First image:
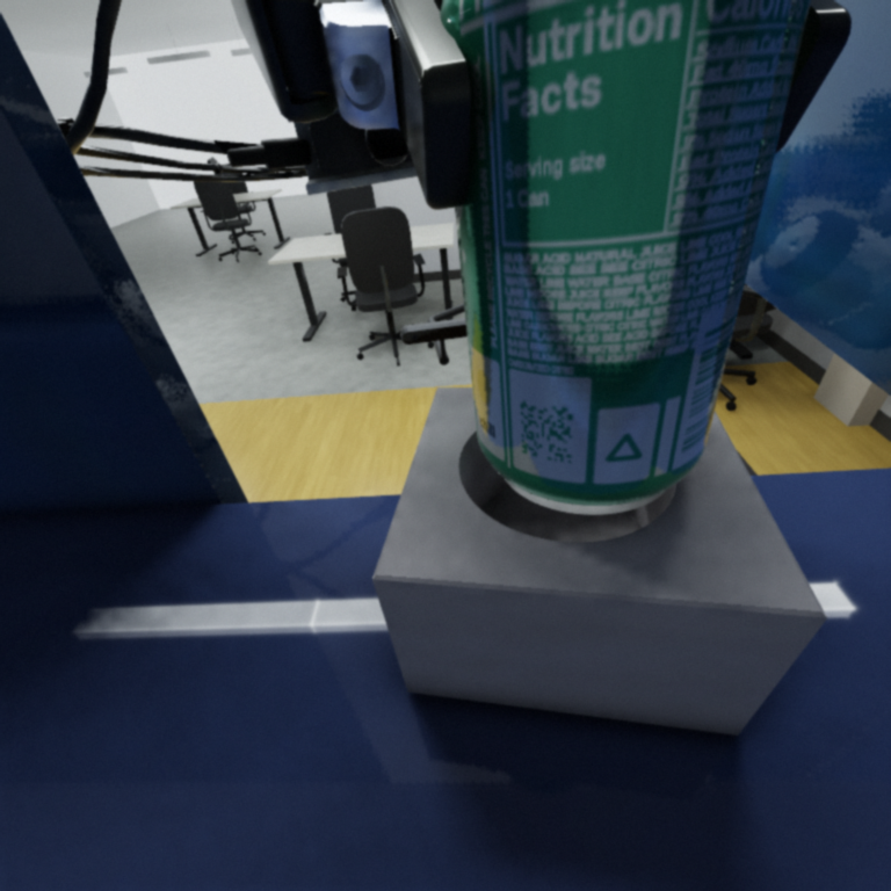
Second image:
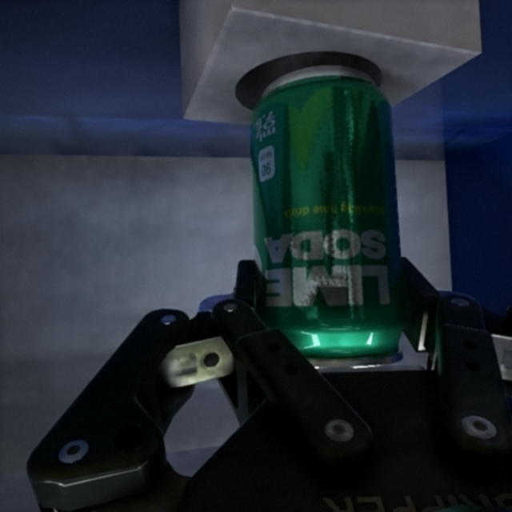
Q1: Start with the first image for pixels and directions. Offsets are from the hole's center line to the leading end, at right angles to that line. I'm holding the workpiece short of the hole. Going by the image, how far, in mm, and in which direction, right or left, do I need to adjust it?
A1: 5.4 mm, left
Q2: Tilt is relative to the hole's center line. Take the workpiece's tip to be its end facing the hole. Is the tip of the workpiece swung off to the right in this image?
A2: Yes.
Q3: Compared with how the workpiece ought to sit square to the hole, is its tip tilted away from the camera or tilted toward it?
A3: Toward it
